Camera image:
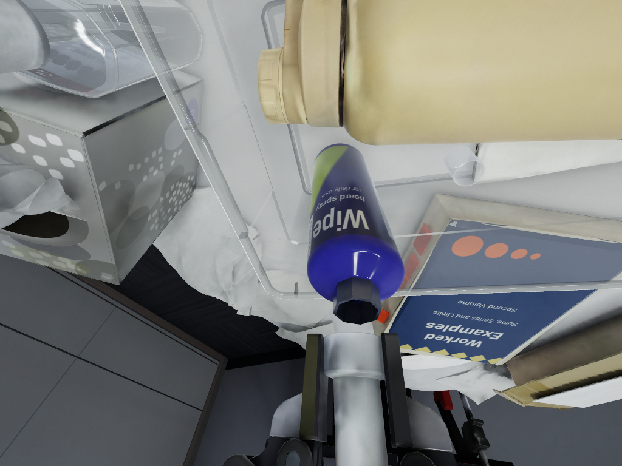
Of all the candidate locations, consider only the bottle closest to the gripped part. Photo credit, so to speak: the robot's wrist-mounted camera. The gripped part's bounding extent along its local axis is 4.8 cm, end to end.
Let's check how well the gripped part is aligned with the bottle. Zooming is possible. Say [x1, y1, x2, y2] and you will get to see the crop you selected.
[200, 176, 490, 466]
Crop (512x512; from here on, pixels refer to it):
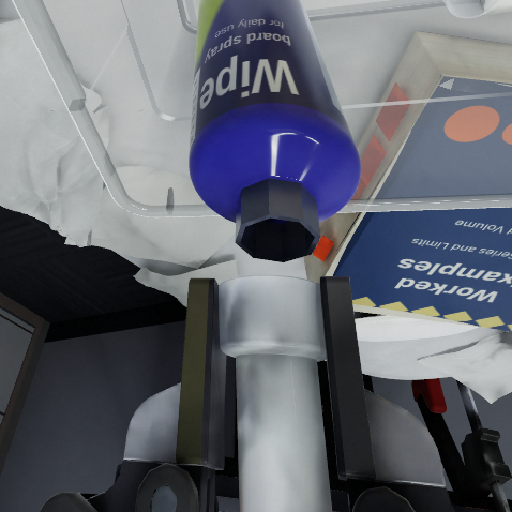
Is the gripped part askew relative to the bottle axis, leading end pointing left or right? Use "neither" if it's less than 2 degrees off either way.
neither
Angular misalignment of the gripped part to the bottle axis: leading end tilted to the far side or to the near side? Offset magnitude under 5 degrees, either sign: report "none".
near side
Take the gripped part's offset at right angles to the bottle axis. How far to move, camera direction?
7.9 mm toward the camera.
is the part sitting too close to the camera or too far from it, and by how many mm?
too far from the camera, 7.9 mm
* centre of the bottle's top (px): (276, 240)
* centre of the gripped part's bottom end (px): (271, 289)
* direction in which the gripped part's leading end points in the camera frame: [0.06, -0.81, 0.59]
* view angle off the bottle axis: 57.3 degrees
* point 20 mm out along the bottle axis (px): (279, 315)
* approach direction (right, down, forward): [0.10, -0.65, 0.75]
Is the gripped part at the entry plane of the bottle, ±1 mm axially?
no
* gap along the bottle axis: 9.7 mm
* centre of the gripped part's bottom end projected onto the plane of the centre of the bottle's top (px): (270, 255)
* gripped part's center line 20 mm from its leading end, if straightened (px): (273, 372)
